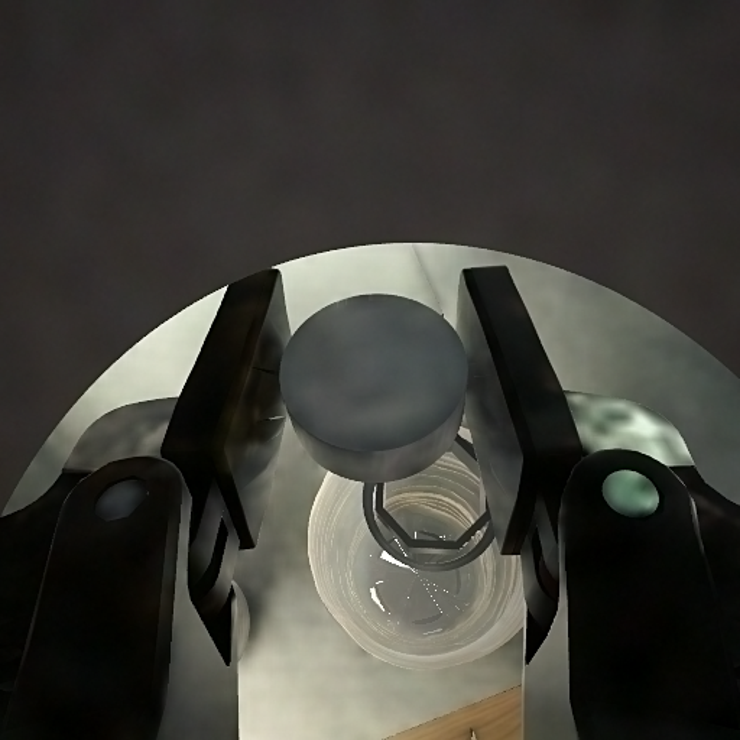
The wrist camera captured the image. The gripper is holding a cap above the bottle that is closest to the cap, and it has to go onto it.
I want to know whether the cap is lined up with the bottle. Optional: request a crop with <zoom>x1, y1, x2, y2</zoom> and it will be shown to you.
<zoom>120, 260, 550, 690</zoom>
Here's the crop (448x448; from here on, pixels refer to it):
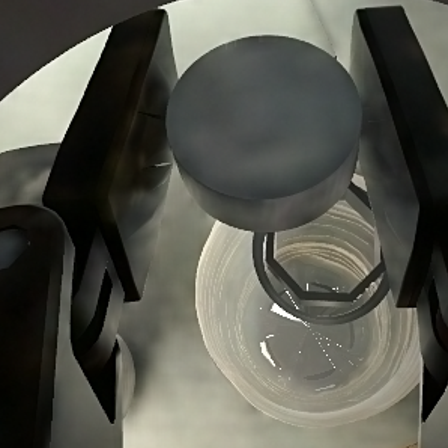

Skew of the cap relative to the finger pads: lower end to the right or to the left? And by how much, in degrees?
right, 2°

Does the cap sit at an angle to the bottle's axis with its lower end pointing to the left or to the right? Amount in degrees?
right, 1°

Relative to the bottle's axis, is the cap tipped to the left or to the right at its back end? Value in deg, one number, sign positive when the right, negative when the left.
-1

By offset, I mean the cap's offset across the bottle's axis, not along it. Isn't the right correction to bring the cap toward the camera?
Yes

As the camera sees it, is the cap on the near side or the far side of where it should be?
the far side

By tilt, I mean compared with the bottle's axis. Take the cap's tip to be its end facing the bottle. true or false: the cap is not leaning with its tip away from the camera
true
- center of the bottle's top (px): (326, 237)
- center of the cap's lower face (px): (267, 148)
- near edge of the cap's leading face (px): (263, 233)
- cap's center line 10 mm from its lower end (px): (263, 112)
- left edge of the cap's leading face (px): (179, 148)
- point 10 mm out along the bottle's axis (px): (329, 223)
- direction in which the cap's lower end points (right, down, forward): [0.07, 0.55, 0.84]
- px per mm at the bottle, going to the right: 5.8

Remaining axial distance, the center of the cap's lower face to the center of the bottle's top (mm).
Hard to tell when looking along the axis: roughly 13 to 24 mm. A look from the side would help.
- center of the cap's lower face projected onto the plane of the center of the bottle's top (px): (271, 181)
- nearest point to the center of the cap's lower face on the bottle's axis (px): (331, 212)
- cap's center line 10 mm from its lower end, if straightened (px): (263, 121)
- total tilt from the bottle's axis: 8°
